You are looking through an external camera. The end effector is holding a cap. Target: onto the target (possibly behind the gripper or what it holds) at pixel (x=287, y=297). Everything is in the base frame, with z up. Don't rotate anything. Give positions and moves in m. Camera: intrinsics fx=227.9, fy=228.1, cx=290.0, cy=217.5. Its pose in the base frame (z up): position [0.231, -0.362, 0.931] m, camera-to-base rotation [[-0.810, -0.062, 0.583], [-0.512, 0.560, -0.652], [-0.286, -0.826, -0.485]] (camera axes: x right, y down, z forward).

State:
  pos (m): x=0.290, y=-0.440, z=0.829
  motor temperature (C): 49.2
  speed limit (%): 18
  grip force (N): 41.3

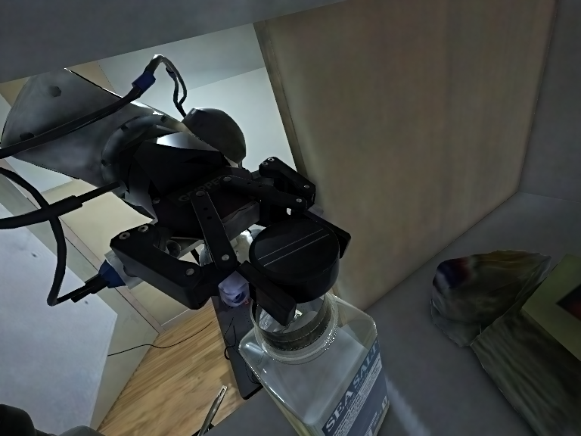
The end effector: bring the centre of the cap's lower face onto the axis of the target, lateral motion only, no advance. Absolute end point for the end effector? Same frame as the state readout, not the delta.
x=0.288, y=-0.422, z=0.829
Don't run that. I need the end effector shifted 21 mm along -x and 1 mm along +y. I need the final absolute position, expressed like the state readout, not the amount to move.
x=0.269, y=-0.439, z=0.829
